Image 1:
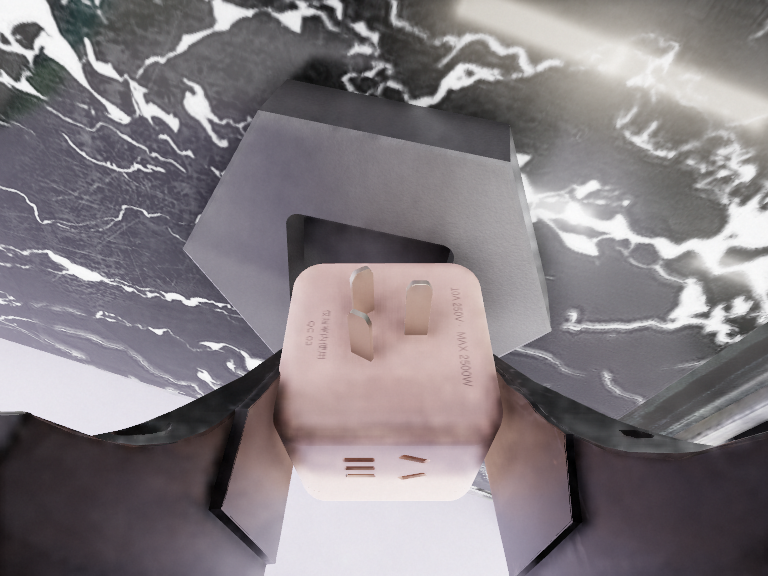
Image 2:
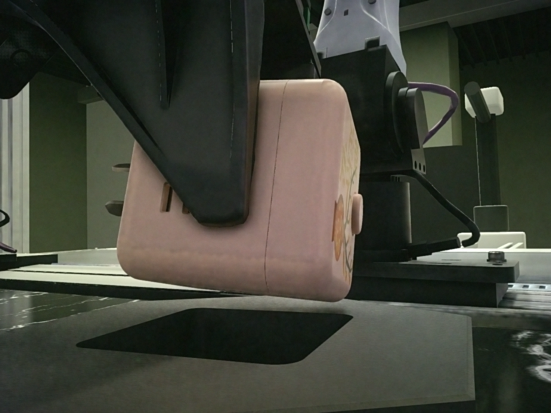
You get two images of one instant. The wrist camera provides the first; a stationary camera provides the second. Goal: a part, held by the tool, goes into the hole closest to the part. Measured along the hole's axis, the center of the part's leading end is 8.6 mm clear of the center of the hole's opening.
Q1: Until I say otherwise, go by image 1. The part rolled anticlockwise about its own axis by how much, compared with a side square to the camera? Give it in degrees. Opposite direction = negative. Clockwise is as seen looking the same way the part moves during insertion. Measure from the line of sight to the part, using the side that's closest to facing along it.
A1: 0

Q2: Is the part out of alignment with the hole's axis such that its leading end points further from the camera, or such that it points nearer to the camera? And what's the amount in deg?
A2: Nearer, 3°

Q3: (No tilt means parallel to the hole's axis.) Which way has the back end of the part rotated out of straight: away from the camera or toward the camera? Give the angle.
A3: Away from the camera, 3°

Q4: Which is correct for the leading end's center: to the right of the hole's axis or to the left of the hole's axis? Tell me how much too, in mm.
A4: Right, 11 mm

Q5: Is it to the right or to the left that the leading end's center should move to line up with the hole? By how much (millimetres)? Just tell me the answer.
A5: Left, 11 mm

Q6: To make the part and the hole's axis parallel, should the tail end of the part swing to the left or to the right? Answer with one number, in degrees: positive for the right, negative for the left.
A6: -11

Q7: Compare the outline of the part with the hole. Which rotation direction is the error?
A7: Counterclockwise

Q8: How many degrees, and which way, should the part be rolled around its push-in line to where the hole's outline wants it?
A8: 7° clockwise.
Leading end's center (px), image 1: [386, 312]
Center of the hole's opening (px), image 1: [363, 290]
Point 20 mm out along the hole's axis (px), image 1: [350, 330]
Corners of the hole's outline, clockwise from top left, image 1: [285, 211], [457, 248], [424, 352], [291, 322]
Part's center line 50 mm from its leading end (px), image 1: [387, 450]
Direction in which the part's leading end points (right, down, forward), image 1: [0.00, -0.76, 0.64]
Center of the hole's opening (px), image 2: [229, 328]
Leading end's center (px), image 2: [243, 292]
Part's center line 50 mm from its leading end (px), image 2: [262, 134]
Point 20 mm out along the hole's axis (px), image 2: [227, 256]
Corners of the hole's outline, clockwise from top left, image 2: [65, 346], [193, 307], [357, 314], [294, 366]
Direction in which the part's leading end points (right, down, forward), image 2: [-0.11, 0.97, -0.20]
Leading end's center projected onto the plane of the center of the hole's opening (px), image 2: [244, 321]
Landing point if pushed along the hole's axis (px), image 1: [390, 295]

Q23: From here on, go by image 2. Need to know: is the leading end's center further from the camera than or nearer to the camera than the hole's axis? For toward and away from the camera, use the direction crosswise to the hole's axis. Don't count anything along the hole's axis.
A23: Further

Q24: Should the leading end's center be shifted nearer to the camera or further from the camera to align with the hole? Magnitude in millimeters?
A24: Nearer, 10 mm
